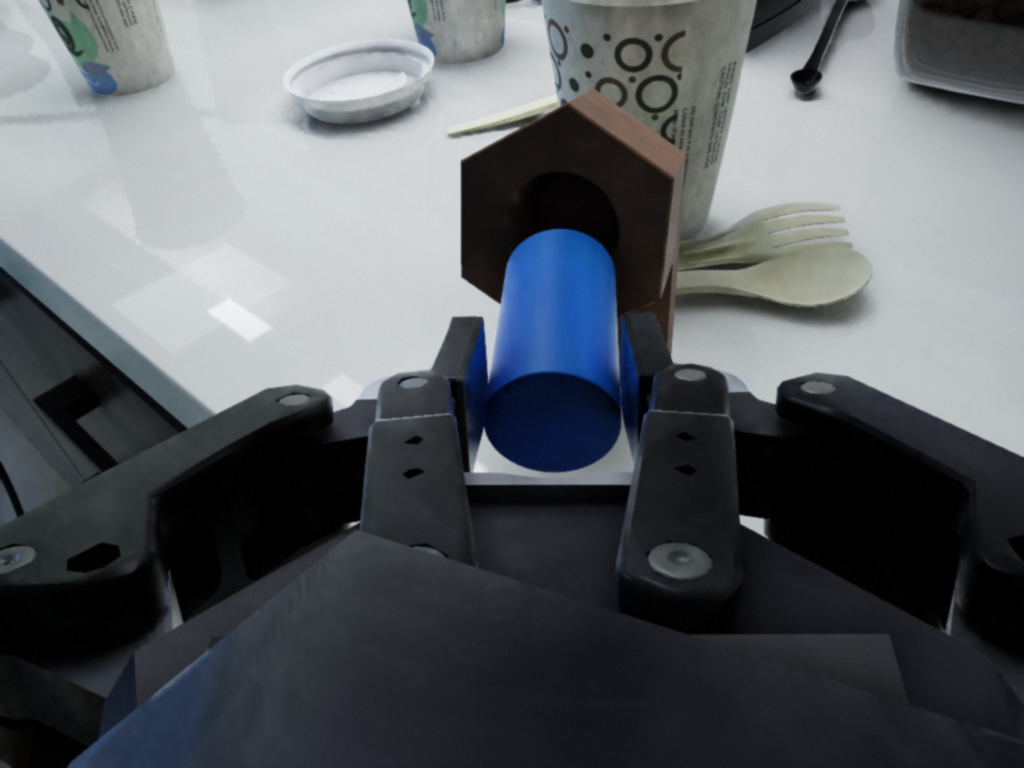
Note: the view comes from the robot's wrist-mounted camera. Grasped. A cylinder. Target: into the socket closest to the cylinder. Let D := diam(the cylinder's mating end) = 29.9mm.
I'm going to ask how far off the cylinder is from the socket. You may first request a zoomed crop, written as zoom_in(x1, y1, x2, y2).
zoom_in(360, 90, 730, 460)
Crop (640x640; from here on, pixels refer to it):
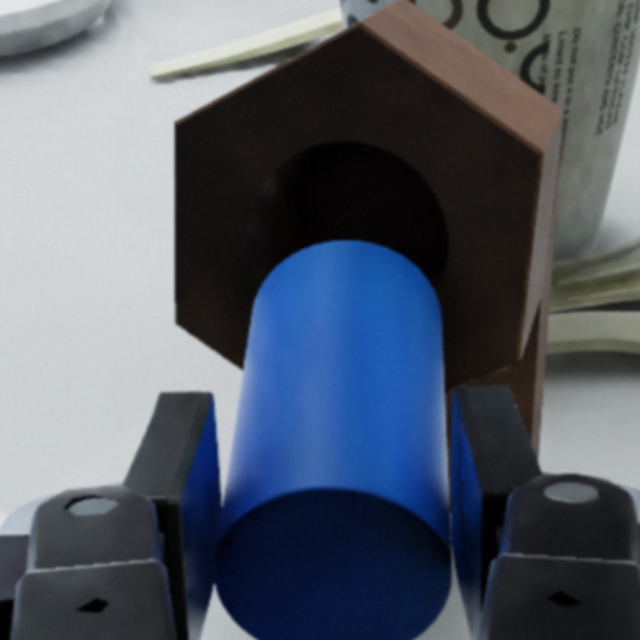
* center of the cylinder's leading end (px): (346, 322)
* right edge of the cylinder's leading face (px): (441, 321)
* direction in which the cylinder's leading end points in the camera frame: [0.07, -0.64, 0.76]
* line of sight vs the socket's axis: 19 degrees
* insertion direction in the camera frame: [0.27, -0.42, 0.86]
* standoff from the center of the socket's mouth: 9 mm
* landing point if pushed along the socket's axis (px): (358, 306)
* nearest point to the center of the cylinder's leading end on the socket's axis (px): (334, 259)

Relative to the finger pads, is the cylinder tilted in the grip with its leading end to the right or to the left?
right

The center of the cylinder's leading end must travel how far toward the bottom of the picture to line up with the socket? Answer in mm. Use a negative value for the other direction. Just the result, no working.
-10

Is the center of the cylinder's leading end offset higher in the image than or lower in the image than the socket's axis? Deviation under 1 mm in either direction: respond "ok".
lower

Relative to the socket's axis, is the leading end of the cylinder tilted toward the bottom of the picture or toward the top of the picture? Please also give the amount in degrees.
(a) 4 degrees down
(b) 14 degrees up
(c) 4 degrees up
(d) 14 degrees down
b

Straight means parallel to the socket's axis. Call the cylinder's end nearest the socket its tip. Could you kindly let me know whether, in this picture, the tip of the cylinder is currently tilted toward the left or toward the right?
The tip is tilted toward the left.

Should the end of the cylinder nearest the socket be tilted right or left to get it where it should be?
right
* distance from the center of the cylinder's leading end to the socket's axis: 10 mm
